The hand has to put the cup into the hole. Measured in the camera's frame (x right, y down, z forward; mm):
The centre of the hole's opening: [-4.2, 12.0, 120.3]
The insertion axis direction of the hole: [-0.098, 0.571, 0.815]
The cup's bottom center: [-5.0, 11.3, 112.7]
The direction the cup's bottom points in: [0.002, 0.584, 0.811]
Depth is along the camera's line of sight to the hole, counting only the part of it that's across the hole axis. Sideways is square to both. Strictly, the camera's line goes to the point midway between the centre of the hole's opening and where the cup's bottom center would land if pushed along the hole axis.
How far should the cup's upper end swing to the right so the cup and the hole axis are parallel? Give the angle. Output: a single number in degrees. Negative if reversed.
6
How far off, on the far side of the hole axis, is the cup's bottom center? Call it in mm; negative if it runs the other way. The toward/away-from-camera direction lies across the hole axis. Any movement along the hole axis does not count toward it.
-3.9
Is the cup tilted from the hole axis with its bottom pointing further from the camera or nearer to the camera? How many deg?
0 degrees
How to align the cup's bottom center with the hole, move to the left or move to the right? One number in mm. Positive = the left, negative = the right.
-1.0
